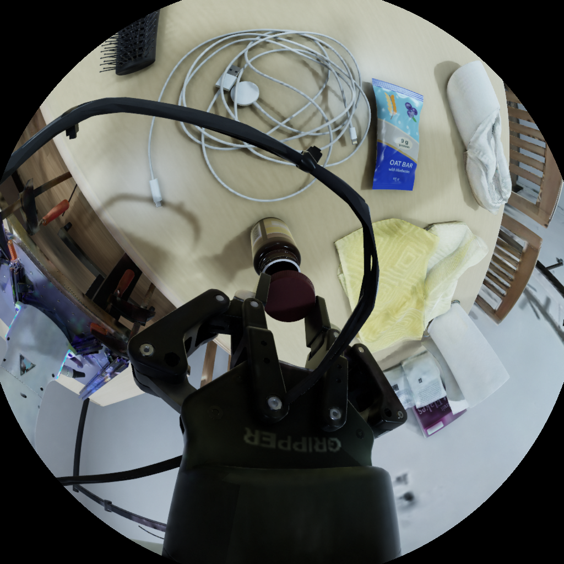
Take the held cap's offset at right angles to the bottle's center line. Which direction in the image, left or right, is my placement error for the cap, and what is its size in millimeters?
Right, 1.6 mm
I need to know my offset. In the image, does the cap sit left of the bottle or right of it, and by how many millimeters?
Right of it, 1.6 mm
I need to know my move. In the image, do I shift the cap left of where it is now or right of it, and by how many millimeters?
Left of it, 1.6 mm
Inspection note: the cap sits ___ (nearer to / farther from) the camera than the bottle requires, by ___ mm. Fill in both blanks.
Nearer to, 2.5 mm
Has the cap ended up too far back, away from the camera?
No
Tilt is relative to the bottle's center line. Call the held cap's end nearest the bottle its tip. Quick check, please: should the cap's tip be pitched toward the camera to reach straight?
Yes
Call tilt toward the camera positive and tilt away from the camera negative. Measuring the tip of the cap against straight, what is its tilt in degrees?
-12°
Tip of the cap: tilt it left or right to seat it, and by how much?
Left by 9°
